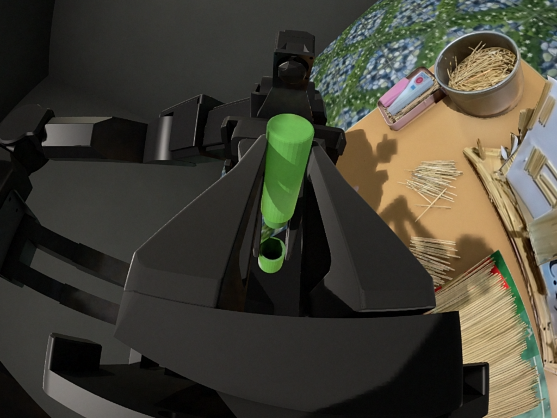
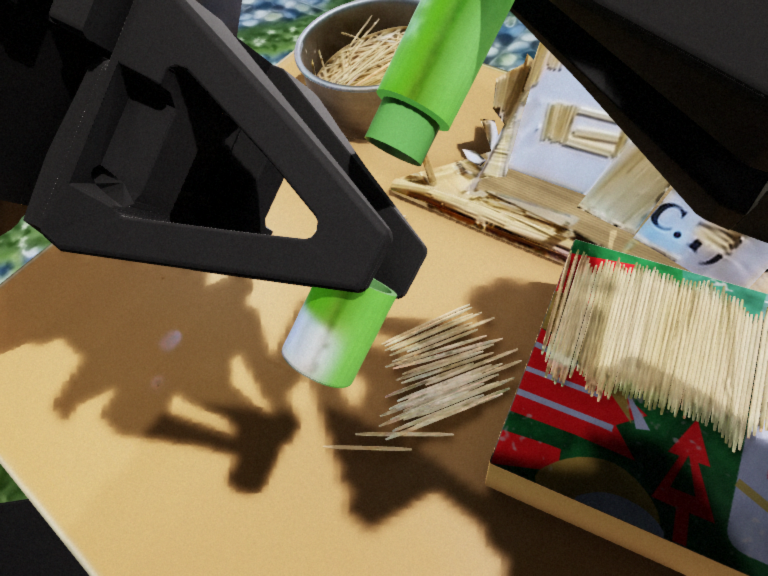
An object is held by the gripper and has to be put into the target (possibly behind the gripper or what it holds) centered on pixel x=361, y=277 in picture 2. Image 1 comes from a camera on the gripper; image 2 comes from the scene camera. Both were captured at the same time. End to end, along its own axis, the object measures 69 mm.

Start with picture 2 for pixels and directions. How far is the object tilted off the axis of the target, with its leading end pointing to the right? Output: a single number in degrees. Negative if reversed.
0

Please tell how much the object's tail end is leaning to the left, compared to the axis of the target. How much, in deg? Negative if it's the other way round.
0

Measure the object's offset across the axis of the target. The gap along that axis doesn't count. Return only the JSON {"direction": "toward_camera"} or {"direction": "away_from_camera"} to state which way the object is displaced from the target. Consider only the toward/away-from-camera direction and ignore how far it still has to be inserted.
{"direction": "away_from_camera"}

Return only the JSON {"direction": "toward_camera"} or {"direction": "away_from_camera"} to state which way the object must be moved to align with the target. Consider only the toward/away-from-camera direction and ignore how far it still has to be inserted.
{"direction": "toward_camera"}
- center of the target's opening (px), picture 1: (272, 249)
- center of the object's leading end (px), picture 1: (275, 218)
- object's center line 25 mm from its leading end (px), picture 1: (279, 193)
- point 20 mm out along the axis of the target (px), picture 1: (274, 235)
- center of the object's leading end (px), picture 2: (392, 151)
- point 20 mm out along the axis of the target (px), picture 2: (399, 200)
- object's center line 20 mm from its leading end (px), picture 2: (432, 71)
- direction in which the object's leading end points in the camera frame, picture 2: [-0.45, 0.89, 0.12]
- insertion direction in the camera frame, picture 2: [-0.45, 0.89, 0.13]
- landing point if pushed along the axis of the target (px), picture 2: (337, 264)
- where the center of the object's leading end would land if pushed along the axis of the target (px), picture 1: (272, 240)
